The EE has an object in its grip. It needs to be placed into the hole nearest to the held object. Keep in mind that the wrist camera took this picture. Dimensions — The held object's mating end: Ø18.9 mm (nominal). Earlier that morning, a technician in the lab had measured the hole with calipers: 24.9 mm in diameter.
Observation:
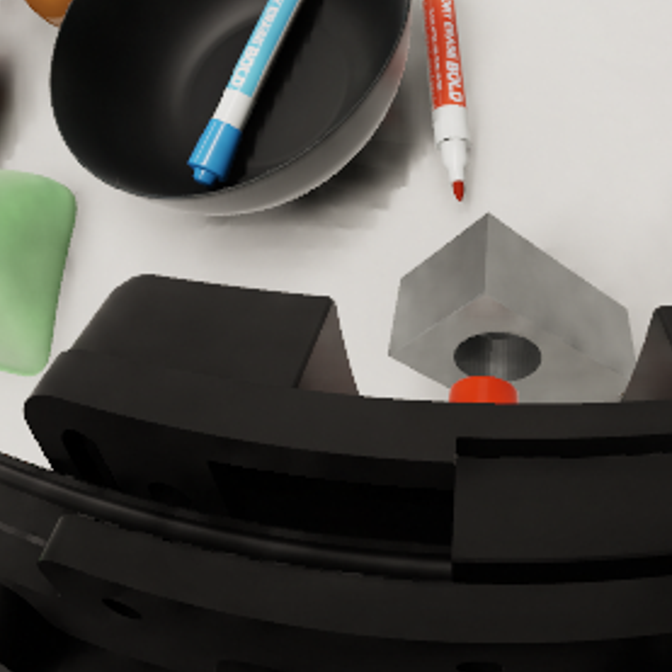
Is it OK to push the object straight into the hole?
Not yet. Move the object 3.4 mm right and 14.6 mm away from the camera. Then slide it straight in.
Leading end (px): (483, 393)
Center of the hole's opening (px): (497, 358)
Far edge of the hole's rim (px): (496, 382)
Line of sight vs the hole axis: 54 degrees
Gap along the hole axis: 21.9 mm
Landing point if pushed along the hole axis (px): (486, 327)
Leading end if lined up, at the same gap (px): (496, 423)
